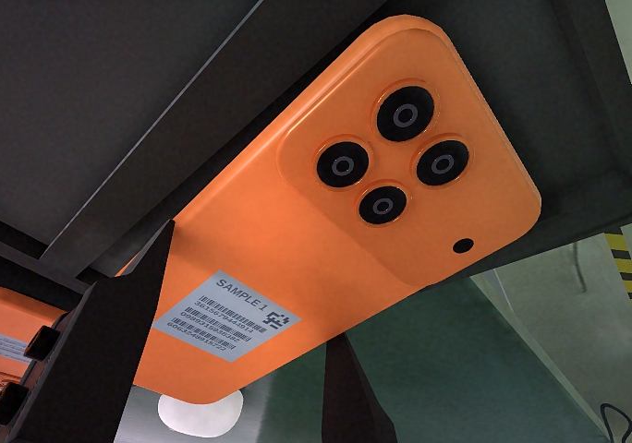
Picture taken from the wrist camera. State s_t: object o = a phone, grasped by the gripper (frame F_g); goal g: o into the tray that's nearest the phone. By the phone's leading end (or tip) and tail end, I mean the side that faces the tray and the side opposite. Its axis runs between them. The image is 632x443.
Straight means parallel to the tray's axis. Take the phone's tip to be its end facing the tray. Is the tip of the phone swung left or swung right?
It's swung left.
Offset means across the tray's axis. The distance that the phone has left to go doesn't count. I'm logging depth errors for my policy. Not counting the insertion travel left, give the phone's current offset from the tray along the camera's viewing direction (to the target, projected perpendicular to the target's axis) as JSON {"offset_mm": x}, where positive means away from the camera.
{"offset_mm": -11}
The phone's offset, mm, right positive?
-5 mm
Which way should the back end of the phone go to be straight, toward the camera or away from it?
Away from the camera, by 8.6°.
